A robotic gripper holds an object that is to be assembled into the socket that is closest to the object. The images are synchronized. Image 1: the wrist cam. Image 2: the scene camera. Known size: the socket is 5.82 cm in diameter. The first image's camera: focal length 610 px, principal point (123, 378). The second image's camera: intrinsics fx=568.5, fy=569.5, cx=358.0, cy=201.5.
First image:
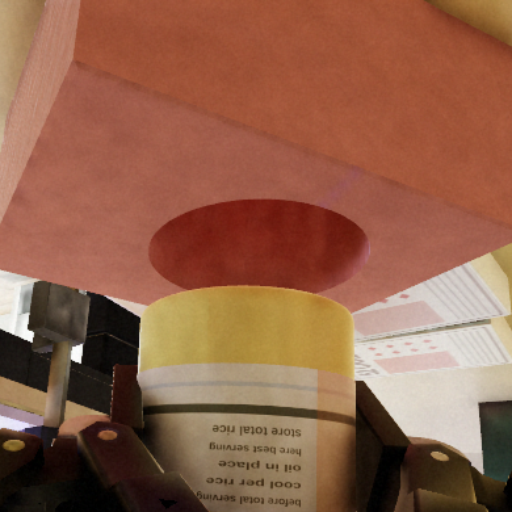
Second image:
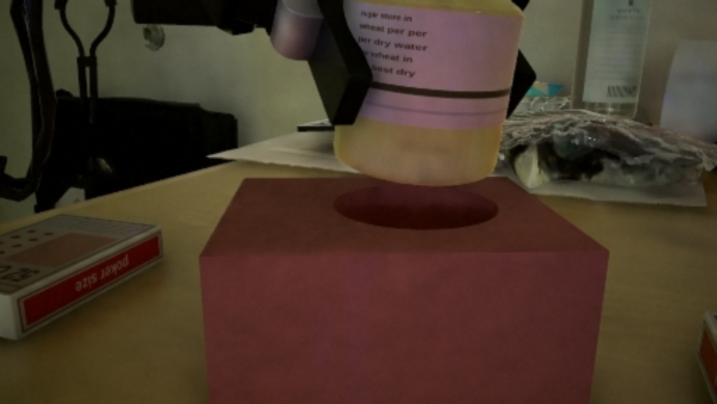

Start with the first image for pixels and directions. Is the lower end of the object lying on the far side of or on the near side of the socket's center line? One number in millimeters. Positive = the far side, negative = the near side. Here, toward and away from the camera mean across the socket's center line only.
+0.9
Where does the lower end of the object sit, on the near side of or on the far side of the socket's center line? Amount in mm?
Far side, 0.9 mm
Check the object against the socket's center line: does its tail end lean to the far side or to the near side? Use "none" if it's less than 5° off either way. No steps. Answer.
Far side
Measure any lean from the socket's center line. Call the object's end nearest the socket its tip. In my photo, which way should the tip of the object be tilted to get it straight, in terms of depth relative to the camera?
Away from the camera
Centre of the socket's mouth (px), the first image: (255, 258)
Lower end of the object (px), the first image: (244, 312)
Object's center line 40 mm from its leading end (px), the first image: (239, 464)
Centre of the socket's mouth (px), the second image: (414, 204)
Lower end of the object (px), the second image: (412, 163)
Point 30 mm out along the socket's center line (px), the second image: (417, 119)
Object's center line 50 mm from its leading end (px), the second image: (432, 10)
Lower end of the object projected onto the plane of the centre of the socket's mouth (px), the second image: (411, 205)
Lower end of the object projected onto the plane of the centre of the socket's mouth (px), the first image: (246, 260)
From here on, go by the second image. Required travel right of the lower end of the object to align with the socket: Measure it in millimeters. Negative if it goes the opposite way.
+1.2
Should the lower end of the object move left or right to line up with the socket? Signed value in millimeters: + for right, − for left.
+1.2
